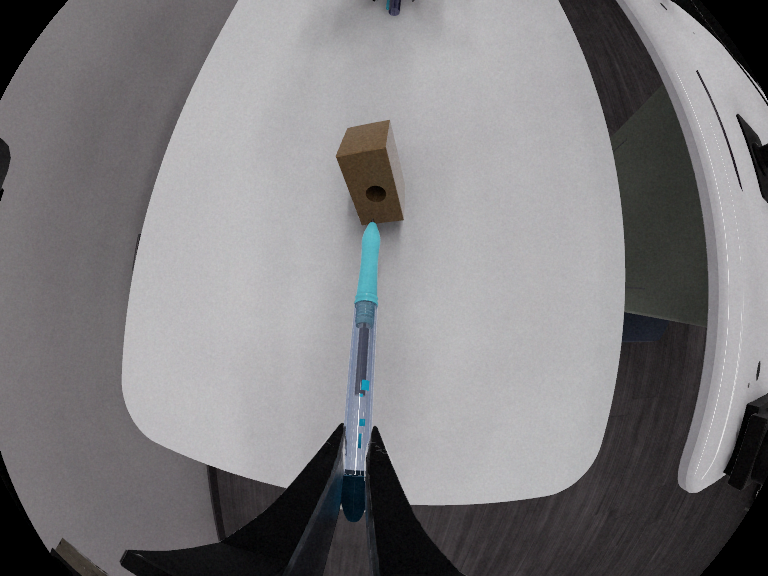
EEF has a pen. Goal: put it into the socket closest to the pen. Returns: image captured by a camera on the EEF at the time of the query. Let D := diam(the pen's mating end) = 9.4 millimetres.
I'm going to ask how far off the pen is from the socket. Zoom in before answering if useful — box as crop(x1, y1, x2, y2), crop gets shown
crop(310, 140, 420, 250)
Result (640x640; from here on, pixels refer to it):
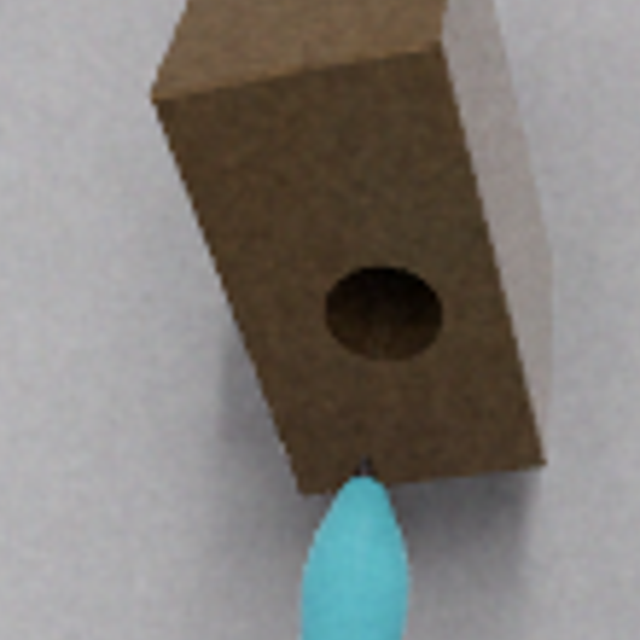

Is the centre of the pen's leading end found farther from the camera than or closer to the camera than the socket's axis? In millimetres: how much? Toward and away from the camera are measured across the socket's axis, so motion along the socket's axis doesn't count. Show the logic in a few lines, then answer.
Leading end at (366, 456), socket at (383, 314)
Gap along the axis ≈ 9.5 mm
Pushed straight in, it lands at (376, 393)
Its miss has a component of 78.7 px farther from the camera
Scale that way ≈ 8.11 px/mm
Offset = 78.7 / 8.11 = 9.7 mm
Answer: Farther, 9.7 mm

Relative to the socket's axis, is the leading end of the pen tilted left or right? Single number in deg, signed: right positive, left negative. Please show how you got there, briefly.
Leading end at (366, 456)
10 mm back along its center line: (360, 532)
If it were straight, that would be at (355, 529)
The difference has a component of 4.5 px right
At about 11.13 px/mm, that's 4.5 / 11.13 = 0.4 mm
Its back end leans asin(0.4 / 10) = 2° that way, so its leading end points left
Answer: -2
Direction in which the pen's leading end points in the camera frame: [0.03, -0.83, 0.55]
